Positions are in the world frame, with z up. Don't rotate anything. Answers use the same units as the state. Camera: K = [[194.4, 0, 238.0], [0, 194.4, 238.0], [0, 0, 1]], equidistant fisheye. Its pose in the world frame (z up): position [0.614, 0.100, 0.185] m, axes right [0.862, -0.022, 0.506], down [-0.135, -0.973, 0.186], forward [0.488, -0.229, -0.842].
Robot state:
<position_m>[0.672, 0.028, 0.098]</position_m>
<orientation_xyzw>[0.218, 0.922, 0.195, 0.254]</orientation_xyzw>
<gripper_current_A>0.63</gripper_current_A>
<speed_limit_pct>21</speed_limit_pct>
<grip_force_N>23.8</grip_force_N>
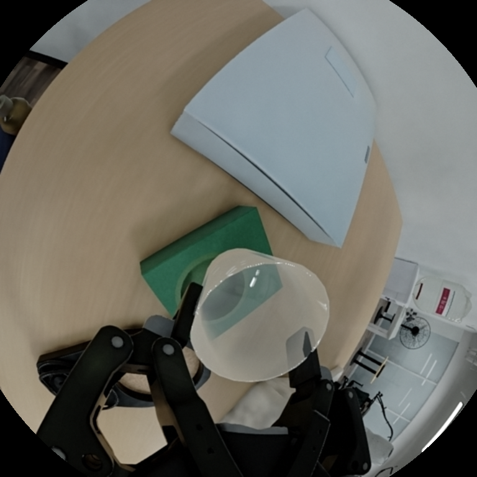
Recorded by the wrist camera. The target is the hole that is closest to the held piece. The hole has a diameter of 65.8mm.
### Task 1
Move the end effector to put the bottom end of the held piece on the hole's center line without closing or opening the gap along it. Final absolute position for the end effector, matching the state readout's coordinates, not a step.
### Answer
[0.656, 0.016, 0.098]
